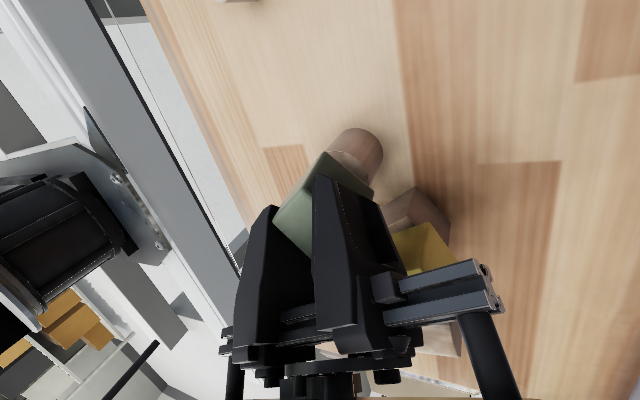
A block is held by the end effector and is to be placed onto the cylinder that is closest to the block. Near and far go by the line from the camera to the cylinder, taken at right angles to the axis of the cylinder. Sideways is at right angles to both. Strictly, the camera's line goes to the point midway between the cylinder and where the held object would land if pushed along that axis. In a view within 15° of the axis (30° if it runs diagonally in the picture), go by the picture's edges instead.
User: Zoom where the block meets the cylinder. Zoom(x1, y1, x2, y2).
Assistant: zoom(280, 120, 400, 240)
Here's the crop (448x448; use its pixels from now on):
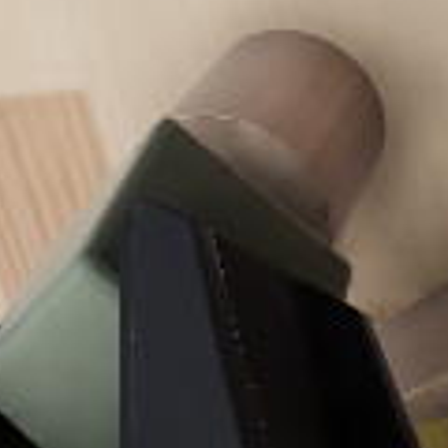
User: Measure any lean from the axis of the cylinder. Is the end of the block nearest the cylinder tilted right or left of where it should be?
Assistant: left
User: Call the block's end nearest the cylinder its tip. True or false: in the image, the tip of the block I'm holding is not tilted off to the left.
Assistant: False
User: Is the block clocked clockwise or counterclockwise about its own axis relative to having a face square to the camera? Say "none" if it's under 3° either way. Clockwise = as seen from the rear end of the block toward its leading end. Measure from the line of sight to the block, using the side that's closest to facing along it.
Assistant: Clockwise
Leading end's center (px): (193, 260)
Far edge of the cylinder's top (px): (168, 294)
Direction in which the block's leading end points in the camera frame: [0.27, -0.60, 0.76]
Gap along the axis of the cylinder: 9.2 mm
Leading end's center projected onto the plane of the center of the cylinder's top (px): (221, 222)
